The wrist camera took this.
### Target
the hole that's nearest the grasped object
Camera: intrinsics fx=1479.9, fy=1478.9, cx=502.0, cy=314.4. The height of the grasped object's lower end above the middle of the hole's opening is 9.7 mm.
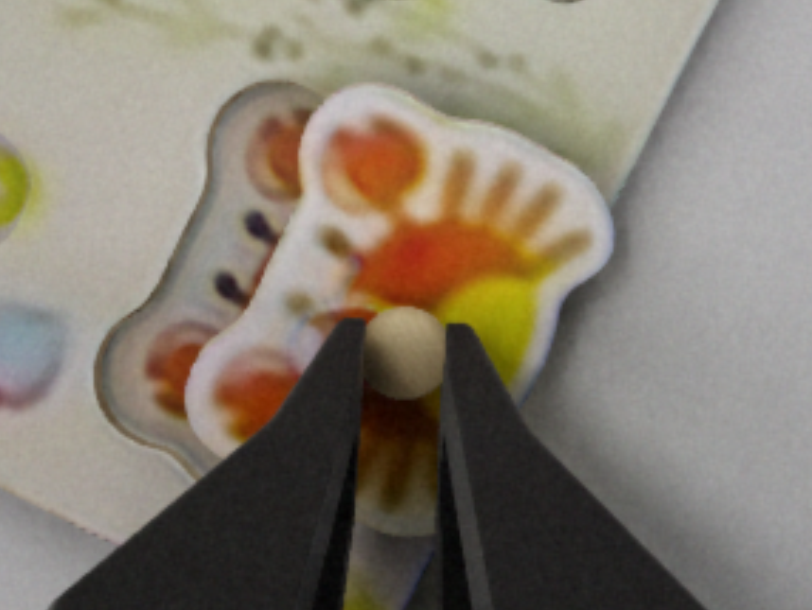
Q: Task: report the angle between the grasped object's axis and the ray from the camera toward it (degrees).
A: 17
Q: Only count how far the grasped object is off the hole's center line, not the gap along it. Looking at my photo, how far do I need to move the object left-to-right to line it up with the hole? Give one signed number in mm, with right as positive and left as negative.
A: -16.1 mm
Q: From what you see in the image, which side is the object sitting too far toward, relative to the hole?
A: The right
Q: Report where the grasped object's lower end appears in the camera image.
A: (395, 312)
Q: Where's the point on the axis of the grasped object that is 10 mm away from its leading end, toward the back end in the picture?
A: (395, 335)
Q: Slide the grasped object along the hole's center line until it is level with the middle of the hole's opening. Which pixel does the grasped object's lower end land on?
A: (404, 309)
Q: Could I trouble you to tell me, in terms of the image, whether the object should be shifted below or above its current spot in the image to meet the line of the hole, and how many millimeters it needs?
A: Above, 0.6 mm
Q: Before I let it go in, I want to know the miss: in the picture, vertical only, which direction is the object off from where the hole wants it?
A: Down
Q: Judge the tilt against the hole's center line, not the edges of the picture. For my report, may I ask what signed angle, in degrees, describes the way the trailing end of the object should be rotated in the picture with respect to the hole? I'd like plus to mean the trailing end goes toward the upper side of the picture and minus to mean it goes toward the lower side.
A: +14°
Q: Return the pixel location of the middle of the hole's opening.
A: (291, 304)
